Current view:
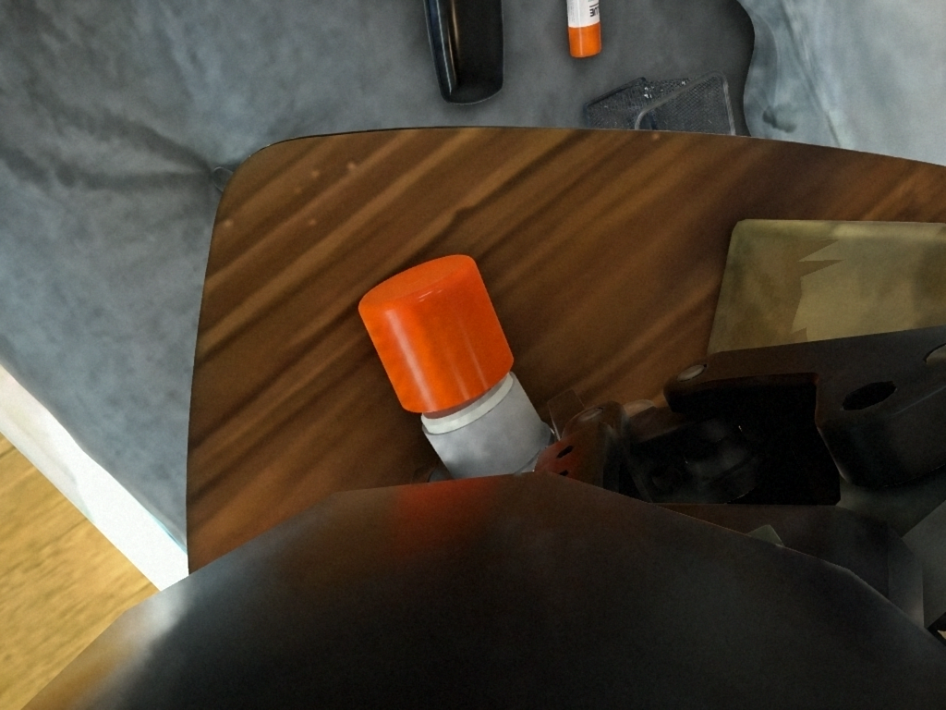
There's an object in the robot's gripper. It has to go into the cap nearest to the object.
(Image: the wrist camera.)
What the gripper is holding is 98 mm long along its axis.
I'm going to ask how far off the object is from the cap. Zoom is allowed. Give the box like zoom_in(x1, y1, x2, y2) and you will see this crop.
zoom_in(360, 300, 560, 500)
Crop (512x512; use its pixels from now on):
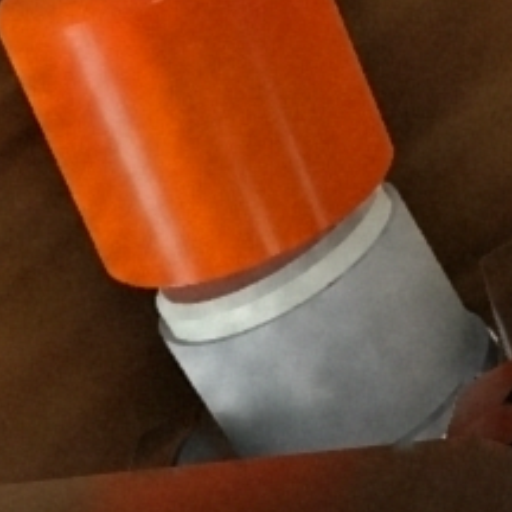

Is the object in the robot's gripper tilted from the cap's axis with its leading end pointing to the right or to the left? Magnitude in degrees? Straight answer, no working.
Left, 8°

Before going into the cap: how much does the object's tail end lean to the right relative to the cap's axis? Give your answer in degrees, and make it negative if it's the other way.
+8

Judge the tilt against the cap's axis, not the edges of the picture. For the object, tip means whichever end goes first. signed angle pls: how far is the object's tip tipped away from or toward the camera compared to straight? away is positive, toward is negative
+2°

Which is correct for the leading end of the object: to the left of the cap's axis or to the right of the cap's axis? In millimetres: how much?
0 mm

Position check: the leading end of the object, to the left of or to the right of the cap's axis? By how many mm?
0 mm
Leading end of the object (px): [259, 230]
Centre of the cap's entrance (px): [249, 204]
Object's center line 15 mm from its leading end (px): [342, 364]
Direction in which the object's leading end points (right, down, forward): [-0.49, -0.82, -0.30]
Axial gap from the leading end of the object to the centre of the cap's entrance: 3 mm
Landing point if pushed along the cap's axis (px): [248, 205]
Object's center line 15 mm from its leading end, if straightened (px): [321, 372]
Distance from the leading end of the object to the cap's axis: 0 mm
